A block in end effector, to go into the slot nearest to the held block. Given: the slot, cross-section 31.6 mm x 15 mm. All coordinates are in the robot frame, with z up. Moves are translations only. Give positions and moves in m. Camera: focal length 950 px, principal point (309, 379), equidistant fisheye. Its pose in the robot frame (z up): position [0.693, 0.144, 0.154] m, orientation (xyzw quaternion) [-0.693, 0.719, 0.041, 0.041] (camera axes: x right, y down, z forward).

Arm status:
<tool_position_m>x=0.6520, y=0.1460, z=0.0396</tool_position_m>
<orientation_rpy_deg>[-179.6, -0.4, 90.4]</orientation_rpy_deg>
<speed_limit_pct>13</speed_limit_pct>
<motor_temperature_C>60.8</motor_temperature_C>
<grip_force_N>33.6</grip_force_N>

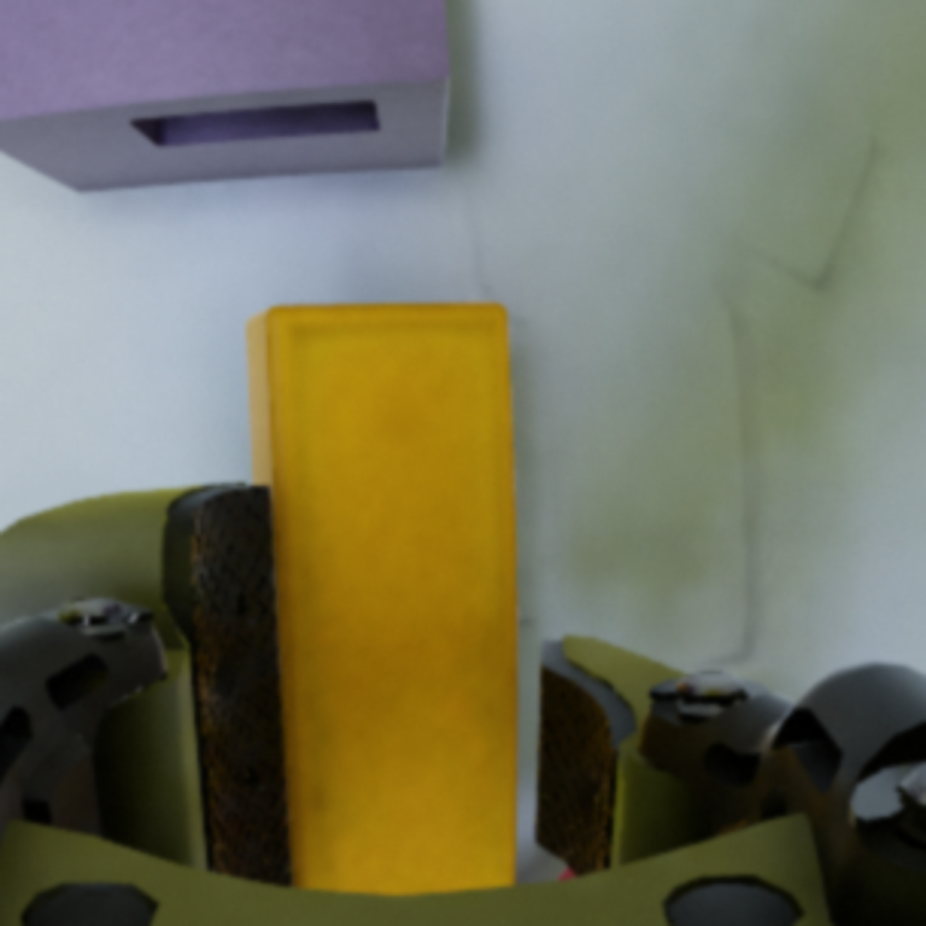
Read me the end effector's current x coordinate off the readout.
0.6520 m

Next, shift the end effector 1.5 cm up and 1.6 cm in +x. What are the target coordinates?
x=0.6680, y=0.1460, z=0.0546
